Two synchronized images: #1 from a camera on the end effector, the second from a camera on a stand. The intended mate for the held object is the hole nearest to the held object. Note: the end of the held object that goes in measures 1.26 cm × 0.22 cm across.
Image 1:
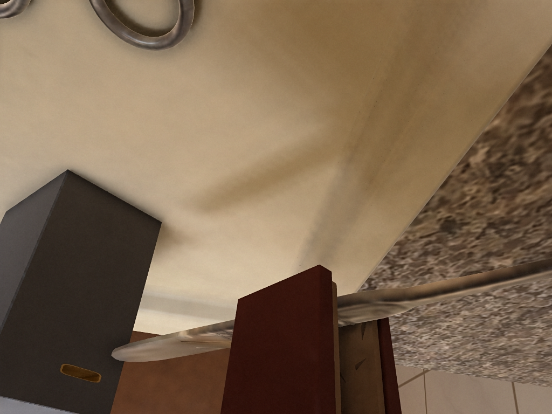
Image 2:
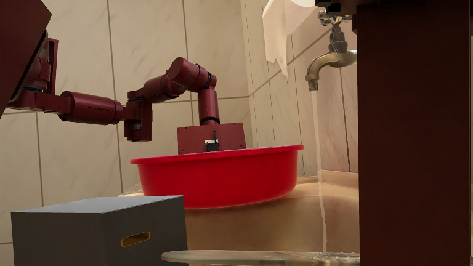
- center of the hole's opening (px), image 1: (81, 373)
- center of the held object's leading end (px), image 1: (118, 357)
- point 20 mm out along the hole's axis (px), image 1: (114, 367)
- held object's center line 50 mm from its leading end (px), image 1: (217, 337)
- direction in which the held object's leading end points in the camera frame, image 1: [-0.71, 0.30, 0.63]
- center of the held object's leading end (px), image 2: (163, 255)
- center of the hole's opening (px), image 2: (136, 238)
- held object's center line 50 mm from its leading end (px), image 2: (299, 259)
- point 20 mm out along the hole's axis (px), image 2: (177, 240)
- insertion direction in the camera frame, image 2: [-0.84, 0.09, 0.54]
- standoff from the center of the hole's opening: 15 mm
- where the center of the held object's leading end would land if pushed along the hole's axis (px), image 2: (131, 252)
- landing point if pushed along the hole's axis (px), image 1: (93, 362)
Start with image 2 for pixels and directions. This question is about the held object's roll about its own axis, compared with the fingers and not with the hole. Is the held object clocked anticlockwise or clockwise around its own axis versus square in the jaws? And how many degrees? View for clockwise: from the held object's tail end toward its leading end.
0 degrees
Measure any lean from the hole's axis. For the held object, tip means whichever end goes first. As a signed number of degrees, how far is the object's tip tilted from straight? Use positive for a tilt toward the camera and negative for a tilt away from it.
+3°
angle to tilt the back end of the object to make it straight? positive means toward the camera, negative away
+3°
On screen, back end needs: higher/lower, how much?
Lower, 2°
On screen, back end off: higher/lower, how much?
Higher, 2°
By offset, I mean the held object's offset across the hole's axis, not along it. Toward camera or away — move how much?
2 mm away from the camera.
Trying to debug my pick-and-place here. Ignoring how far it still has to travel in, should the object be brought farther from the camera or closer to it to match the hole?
Farther
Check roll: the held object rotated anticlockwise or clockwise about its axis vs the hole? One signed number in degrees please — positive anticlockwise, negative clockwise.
-1
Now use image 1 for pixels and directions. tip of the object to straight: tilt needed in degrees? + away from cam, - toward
-3°
